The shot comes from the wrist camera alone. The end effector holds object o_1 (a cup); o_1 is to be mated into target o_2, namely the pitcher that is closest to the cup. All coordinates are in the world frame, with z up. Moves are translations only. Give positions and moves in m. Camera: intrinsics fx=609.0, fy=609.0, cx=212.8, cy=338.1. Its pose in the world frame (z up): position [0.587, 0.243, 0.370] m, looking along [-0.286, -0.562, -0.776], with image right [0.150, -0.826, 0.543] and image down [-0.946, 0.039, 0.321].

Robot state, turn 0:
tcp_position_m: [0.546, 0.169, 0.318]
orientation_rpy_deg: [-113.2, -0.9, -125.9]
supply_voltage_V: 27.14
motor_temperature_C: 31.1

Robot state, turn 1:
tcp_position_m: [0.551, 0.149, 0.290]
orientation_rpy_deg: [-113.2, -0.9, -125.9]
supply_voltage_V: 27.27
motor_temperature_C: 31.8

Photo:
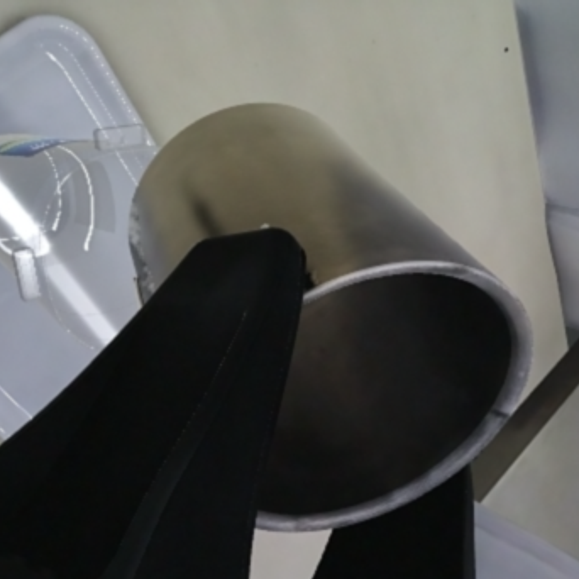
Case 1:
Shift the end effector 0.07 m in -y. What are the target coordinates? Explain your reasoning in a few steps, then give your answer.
Now at [0.551, 0.149, 0.290]
Move by [0.000, -0.070, 0.000]
x: 0.551 + 0.000 = 0.551
y: 0.149 - 0.070 = 0.079
z: 0.290 + 0.000 = 0.290
Answer: [0.551, 0.079, 0.290]
